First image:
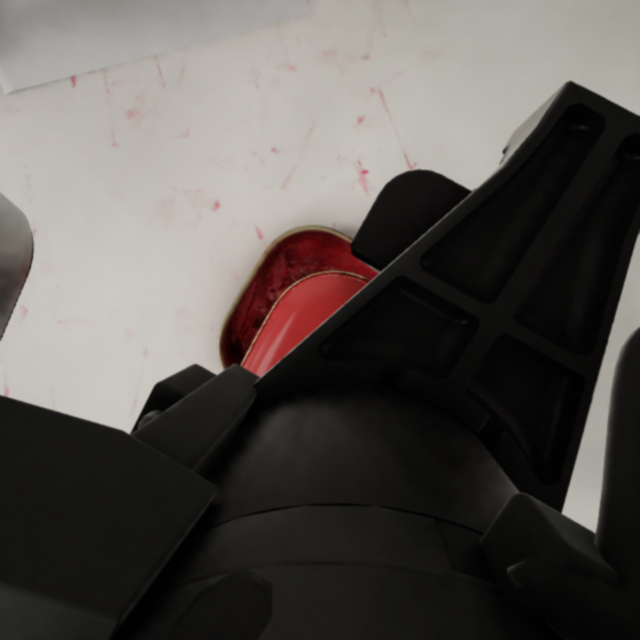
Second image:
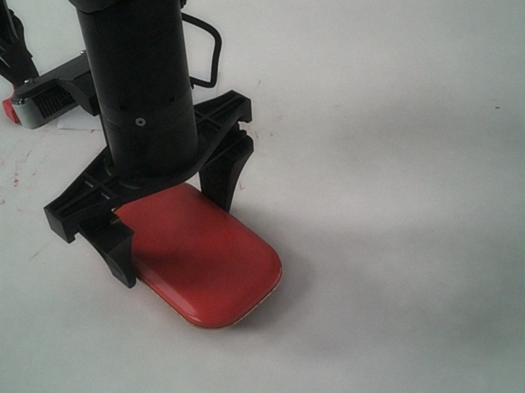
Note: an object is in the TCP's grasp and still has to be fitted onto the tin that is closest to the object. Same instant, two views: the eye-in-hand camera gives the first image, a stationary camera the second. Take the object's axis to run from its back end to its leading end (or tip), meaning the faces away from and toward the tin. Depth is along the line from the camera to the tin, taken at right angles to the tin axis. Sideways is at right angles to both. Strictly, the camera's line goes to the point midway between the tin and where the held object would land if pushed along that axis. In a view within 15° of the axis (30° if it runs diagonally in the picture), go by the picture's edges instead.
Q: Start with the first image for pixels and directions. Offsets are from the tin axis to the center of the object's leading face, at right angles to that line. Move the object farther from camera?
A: No
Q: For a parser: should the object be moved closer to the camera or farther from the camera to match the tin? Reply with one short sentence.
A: It should be moved closer to the camera.
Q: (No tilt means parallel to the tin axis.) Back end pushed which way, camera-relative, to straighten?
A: Toward the camera.
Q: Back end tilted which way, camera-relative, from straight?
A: Away from the camera.
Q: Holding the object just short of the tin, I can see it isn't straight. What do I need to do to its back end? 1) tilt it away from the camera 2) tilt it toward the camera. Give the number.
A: 2
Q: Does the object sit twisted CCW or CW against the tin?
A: It sits twisted 2° CCW.
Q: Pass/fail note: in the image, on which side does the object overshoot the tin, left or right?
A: Right
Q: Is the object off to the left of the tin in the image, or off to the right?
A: It's off to the right.
